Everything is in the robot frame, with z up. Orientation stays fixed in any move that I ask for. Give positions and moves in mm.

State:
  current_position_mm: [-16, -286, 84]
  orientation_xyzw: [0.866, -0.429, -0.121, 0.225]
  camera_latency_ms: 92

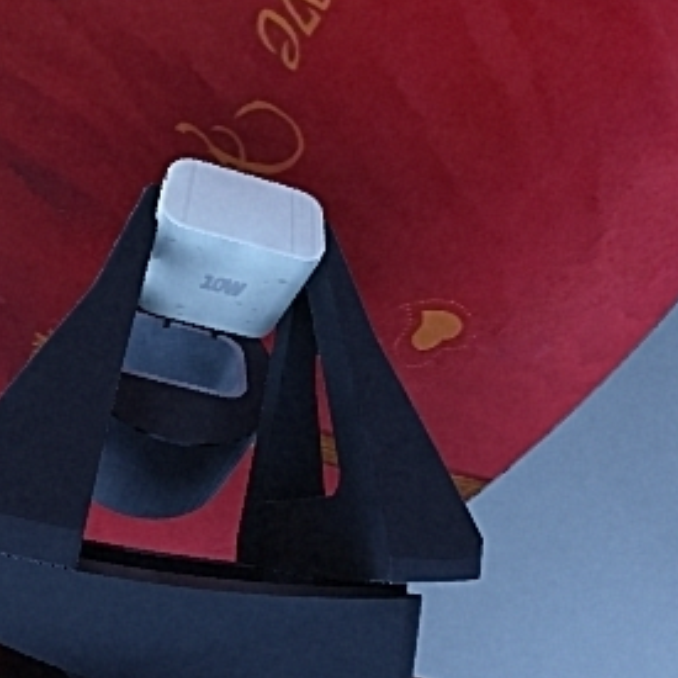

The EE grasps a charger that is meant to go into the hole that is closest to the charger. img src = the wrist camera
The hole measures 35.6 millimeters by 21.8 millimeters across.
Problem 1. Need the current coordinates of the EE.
[-16, -286, 84]

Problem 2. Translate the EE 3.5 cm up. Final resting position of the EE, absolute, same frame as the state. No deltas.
[-16, -286, 119]
